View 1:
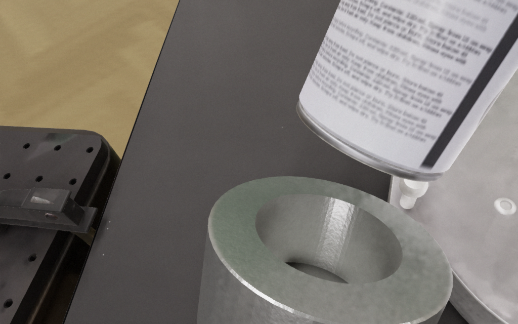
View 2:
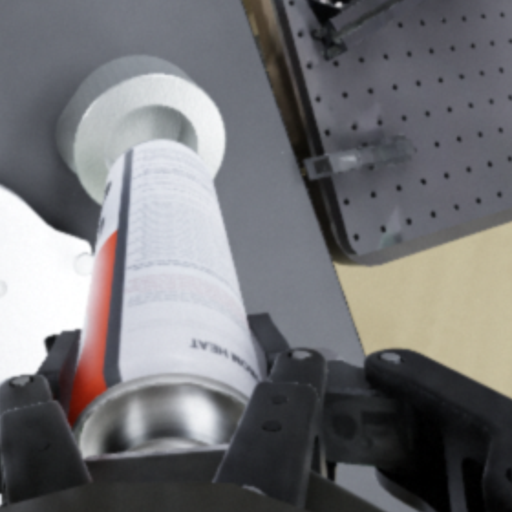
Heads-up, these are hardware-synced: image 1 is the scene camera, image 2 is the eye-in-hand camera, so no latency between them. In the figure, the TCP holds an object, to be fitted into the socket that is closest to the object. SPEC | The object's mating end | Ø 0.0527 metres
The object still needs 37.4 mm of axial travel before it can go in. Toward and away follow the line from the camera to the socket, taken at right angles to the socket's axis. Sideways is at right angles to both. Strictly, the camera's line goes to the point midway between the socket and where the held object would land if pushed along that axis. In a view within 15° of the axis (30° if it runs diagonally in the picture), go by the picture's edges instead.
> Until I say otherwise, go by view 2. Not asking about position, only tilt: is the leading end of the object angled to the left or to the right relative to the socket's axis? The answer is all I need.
Right

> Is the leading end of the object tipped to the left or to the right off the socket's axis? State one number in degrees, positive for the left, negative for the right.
-11.1

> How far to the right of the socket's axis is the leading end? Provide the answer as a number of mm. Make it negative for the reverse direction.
-5.4

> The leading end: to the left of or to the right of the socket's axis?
Left

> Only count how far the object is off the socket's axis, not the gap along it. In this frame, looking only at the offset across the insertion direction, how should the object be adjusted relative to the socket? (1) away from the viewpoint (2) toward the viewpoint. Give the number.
2

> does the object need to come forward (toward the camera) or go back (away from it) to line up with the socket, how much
forward, 1.0 mm

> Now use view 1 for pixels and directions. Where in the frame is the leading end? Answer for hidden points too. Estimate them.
(367, 137)

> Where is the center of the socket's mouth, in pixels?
(327, 231)

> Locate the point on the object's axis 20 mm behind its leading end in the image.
(397, 82)

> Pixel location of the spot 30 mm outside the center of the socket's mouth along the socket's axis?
(347, 157)

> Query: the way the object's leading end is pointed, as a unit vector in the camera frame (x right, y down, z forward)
[-0.35, 0.83, 0.43]

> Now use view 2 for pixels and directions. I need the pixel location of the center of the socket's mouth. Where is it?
(152, 150)

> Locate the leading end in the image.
(159, 186)

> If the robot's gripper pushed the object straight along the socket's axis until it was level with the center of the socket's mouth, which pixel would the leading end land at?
(144, 156)

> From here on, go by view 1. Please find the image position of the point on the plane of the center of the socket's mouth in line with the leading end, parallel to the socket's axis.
(340, 229)
